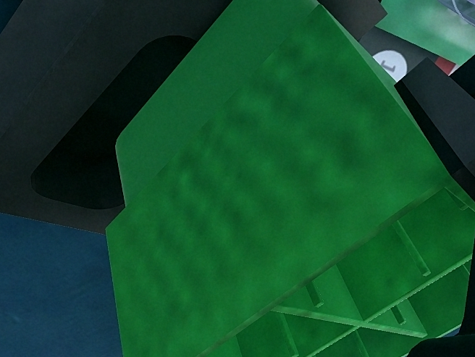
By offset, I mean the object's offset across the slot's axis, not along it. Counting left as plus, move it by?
23.2 mm
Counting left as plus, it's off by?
-23.2 mm
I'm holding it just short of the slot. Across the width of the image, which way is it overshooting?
To the right.
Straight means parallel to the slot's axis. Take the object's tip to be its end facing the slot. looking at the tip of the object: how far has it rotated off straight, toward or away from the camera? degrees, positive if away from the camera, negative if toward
+5°
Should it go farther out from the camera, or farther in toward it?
Farther out from the camera, 8.2 mm.
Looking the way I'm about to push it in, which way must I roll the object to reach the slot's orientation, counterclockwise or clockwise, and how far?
Clockwise, 2°.
